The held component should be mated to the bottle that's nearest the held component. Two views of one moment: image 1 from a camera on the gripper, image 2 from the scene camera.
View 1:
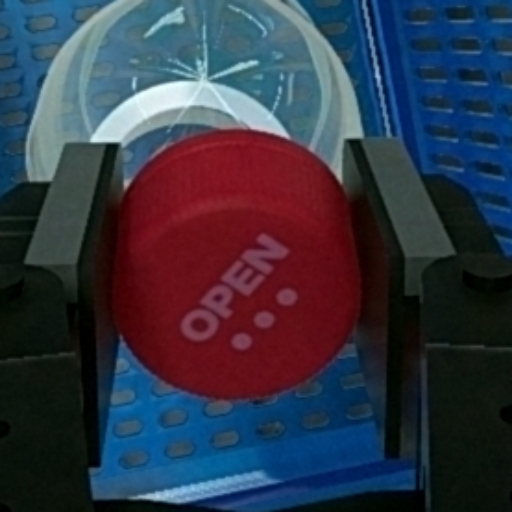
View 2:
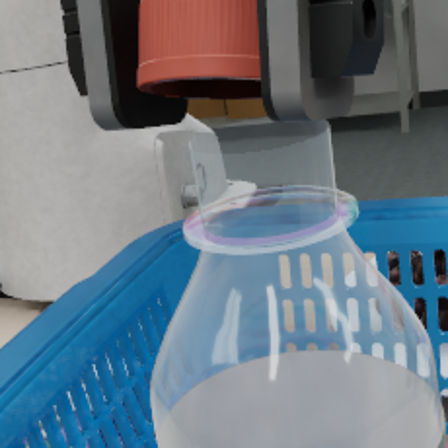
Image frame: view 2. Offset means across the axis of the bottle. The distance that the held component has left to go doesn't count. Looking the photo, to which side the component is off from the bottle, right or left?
Left
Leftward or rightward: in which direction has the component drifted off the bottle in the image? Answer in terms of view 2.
Leftward
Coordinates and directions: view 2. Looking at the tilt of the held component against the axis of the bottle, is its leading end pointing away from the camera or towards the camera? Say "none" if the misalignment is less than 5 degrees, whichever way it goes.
Towards
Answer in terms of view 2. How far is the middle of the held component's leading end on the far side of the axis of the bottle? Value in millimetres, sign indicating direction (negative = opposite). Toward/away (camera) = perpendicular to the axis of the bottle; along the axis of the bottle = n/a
2.9
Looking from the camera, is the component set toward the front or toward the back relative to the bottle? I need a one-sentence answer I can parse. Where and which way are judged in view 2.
It is set toward the back.
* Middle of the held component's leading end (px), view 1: [234, 232]
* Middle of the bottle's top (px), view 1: [190, 195]
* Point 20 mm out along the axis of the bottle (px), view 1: [186, 228]
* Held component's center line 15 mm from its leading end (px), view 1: [237, 306]
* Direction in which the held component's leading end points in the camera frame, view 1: [-0.05, -0.39, 0.92]
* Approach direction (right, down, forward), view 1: [-0.04, -0.06, 1.00]
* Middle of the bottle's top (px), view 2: [269, 213]
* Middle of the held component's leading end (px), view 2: [221, 89]
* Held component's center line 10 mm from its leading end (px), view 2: [221, 30]
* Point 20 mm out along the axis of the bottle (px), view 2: [253, 103]
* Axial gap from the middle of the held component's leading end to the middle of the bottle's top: 22.7 mm
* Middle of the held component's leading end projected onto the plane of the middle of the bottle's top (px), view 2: [240, 212]
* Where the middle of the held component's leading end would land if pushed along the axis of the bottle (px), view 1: [233, 194]
